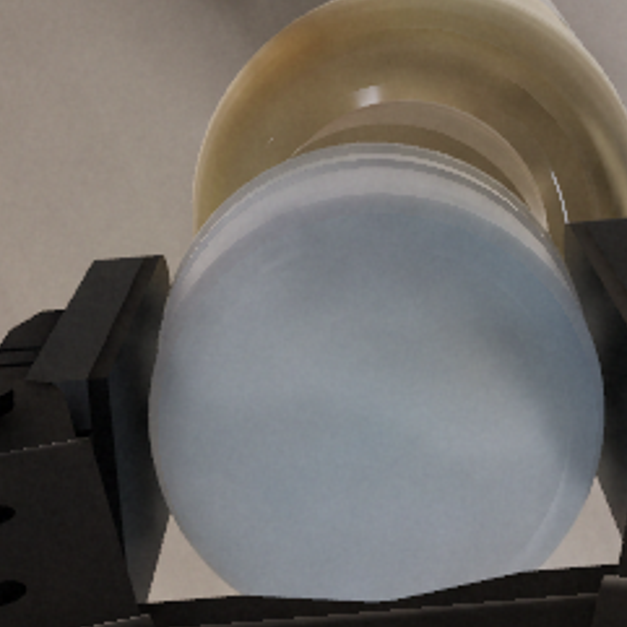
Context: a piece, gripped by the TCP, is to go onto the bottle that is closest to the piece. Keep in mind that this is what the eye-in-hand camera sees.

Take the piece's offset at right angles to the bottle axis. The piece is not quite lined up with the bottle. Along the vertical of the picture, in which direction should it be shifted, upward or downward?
Upward
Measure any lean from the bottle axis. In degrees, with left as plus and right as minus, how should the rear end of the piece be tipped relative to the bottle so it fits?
+7°
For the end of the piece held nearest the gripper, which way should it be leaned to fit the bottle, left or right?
left
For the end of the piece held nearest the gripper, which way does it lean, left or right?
right
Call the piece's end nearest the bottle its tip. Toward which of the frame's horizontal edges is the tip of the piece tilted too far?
Toward the top edge
